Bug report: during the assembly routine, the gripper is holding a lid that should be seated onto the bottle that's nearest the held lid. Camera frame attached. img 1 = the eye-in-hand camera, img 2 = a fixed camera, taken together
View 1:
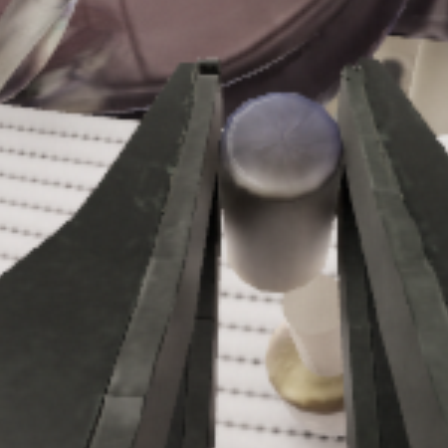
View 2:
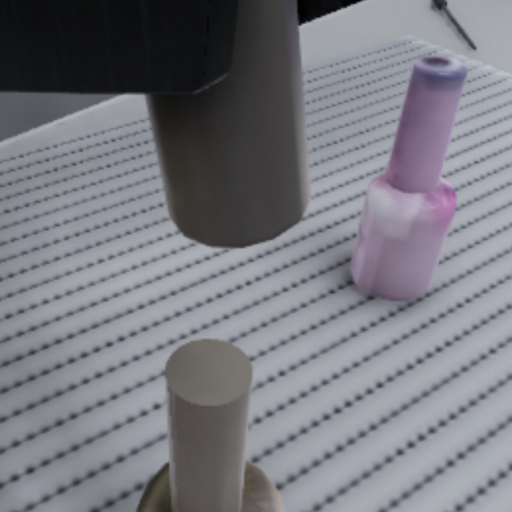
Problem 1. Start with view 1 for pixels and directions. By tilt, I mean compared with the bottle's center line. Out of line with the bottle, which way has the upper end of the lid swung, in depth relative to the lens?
Toward the lens

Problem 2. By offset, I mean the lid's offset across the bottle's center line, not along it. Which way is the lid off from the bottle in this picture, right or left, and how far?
Left, 3.1 mm

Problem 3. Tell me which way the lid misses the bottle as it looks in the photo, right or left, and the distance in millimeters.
Left, 3.1 millimeters

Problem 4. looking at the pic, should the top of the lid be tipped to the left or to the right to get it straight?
left

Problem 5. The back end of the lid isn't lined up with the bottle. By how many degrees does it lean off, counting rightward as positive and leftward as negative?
+6°

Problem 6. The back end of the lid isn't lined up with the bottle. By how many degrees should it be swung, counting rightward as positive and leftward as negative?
-6°

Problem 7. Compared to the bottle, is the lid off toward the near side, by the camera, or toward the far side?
Toward the far side, 1.6 mm.
